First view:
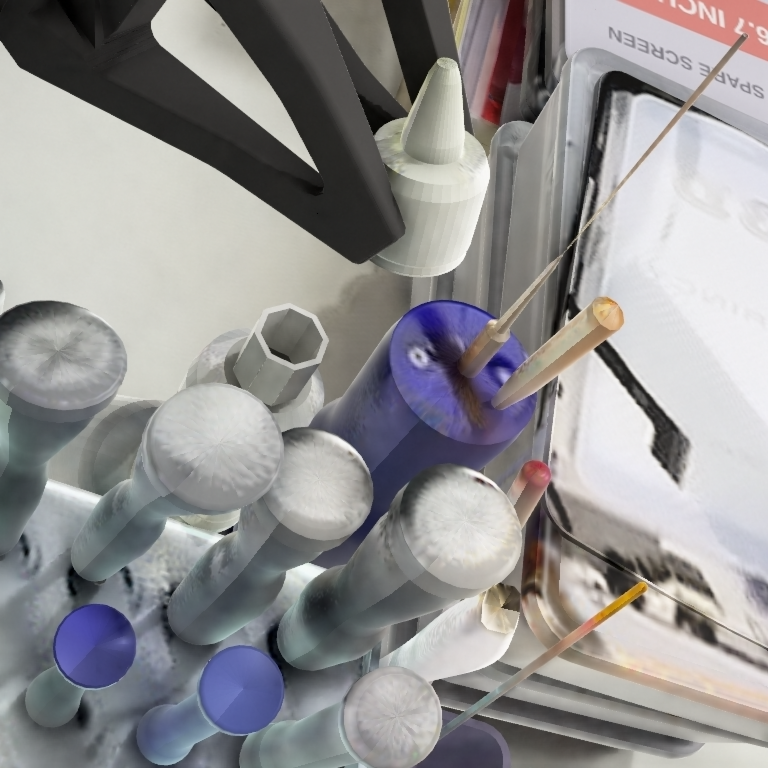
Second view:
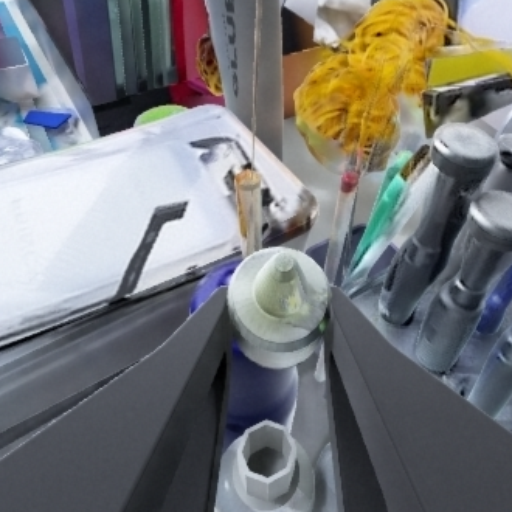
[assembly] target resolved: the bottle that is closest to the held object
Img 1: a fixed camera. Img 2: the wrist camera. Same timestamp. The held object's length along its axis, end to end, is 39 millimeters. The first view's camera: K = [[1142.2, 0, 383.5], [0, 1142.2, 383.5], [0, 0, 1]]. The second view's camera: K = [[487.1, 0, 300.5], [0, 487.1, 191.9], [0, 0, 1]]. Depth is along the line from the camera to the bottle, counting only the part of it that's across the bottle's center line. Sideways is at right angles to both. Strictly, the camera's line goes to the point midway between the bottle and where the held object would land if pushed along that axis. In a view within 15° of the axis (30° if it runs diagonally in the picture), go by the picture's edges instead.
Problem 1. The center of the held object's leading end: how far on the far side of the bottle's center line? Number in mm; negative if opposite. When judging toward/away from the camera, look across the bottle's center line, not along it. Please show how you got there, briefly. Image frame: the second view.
The second view: bottom at [276, 322], bottle at [266, 450]
The first view: bottom at [409, 237], bottle at [292, 335]
Let g be the gap along the axis, d the offset away from the second view's camera, and s the offset to the right in the second view
s ≈ 2.1 mm
In the second view it looks 27.7 mm out along the axis: 0.33 g + 0.94 d - 0.02 s = 27.7
In the first view it looks 28.2 mm out along the axis: 0.59 g - 0.24 d - 0.77 s = 28.2
Solving: g = 54.7 mm, d = 10.3 mm
Answer: 10.3
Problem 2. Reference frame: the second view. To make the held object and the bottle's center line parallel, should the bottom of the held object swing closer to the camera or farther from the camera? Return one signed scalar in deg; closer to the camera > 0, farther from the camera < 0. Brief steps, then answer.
Bottom at [276, 322]
30 mm back along its center line: [278, 277]
If it were straight, that would be at [278, 240]
The difference has a component of 33.3 px closer to the camera
At about 3.93 px/mm, that's 33.3 / 3.93 = 8.5 mm
Its rear end leans asin(8.5 / 30) = 16° that way, so its bottom points farther from the camera
Answer: 16
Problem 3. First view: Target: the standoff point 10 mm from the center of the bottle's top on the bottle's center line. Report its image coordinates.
[306, 313]
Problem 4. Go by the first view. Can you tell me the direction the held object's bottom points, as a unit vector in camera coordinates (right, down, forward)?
[-0.17, 0.65, 0.74]
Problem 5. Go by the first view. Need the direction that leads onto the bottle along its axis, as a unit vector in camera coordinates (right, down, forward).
[-0.38, 0.47, 0.80]
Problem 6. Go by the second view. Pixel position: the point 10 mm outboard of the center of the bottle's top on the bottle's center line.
[266, 437]
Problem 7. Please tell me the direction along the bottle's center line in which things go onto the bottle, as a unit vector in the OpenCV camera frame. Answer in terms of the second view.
[-0.05, 0.73, 0.68]
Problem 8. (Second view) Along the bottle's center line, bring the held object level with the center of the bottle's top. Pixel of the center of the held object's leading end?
[274, 416]
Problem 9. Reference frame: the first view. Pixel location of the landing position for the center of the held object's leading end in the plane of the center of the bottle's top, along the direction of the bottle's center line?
[316, 371]
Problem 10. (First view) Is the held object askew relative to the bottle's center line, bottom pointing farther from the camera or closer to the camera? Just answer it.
Closer
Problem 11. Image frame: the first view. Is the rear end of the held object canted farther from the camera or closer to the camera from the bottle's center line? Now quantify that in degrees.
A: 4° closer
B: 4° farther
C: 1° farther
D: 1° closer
B
